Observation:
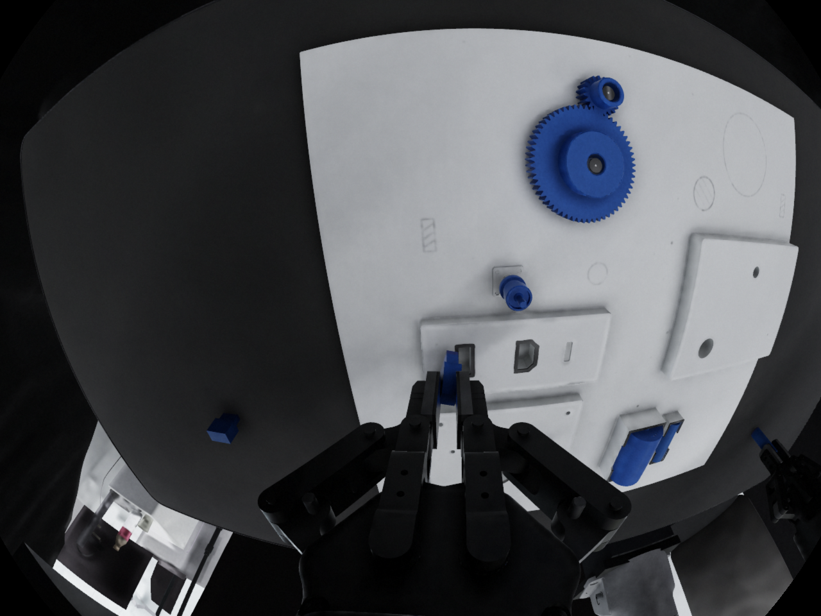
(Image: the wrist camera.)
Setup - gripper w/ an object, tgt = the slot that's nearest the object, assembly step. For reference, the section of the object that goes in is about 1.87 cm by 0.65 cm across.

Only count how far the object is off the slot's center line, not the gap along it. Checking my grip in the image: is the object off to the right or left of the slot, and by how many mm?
Left, 9.3 mm
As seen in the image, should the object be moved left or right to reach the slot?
Right
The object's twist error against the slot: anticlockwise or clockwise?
The twist error is clockwise.
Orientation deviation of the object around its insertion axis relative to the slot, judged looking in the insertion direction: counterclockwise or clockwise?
clockwise
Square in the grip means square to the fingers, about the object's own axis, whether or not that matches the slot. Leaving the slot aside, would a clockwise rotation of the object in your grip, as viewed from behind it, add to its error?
Yes
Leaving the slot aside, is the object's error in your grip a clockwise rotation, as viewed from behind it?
Yes
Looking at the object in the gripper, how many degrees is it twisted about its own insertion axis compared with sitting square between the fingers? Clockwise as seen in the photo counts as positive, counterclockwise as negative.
13°
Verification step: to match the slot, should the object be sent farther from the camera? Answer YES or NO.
YES
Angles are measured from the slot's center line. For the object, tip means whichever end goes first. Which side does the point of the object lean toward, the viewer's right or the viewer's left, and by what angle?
The viewer's right, 4°
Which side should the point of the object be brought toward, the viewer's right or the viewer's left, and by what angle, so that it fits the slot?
The viewer's left, 4°
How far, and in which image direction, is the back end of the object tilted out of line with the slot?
4° to the left
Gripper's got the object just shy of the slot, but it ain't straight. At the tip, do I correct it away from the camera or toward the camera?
Away
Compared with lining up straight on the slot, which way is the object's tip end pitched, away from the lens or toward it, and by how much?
Toward the lens, 14°
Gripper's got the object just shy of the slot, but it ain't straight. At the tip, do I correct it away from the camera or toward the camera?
Away
